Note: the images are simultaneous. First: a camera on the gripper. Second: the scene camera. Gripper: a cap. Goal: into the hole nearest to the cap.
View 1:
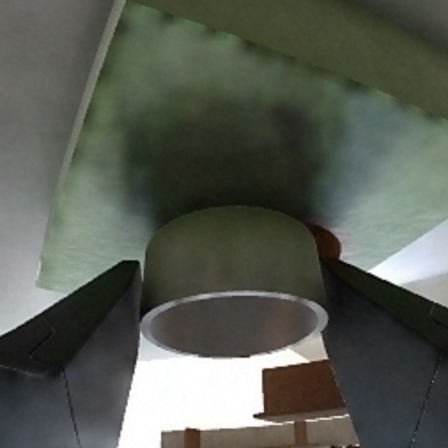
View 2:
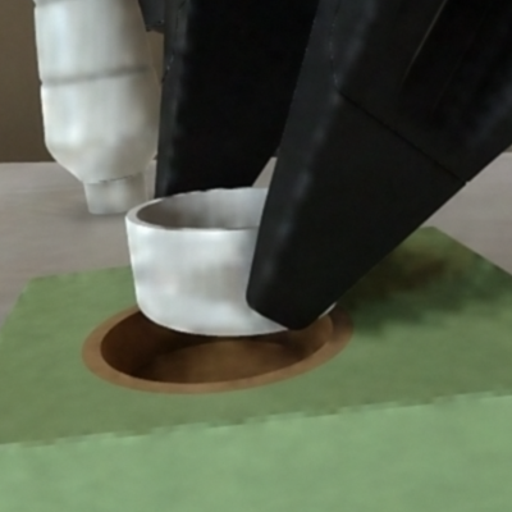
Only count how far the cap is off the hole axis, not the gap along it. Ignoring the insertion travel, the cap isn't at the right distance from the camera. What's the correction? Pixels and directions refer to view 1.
Move it farther from the camera.
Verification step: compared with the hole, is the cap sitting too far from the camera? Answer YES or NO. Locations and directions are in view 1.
NO
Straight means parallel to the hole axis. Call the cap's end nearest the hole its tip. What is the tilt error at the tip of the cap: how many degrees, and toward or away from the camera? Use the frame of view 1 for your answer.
3° away from the camera
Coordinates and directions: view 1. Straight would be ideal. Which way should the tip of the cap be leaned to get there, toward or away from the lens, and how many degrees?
Toward the lens, 3°
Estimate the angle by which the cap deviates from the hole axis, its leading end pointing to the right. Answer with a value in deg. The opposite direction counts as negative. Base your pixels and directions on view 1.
-1
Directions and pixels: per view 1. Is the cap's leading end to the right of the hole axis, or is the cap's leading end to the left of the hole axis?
left
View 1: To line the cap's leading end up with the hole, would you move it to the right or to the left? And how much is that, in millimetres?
right, 5.9 mm
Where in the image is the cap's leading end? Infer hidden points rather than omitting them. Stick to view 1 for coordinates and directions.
(231, 249)
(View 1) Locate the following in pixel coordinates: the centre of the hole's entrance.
(257, 261)
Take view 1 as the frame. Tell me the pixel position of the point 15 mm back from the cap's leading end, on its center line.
(233, 311)
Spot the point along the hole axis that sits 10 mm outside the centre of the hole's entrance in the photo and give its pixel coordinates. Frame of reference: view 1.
(258, 300)
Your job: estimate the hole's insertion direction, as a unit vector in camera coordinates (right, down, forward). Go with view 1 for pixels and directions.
[0.00, -0.81, 0.58]
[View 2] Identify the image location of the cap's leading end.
(236, 303)
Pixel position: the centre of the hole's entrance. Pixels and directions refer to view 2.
(213, 330)
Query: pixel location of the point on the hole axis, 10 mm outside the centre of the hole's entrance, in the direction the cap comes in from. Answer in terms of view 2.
(206, 279)
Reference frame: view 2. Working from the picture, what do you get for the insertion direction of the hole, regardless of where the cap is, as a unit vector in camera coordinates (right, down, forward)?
[0.15, 0.96, 0.25]
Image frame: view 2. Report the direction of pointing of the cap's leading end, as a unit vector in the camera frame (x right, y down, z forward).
[0.09, 0.97, 0.24]
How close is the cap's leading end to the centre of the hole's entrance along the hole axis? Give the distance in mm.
1.1 mm
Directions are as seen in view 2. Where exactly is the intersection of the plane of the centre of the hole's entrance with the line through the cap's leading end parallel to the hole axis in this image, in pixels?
(237, 308)
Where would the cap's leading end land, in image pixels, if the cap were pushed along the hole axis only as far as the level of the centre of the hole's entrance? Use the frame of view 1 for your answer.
(231, 245)
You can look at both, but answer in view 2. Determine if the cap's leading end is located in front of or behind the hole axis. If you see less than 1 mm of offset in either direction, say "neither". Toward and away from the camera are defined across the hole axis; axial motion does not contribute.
behind
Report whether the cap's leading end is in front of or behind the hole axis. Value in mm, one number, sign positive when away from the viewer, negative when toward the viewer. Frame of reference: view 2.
9.7
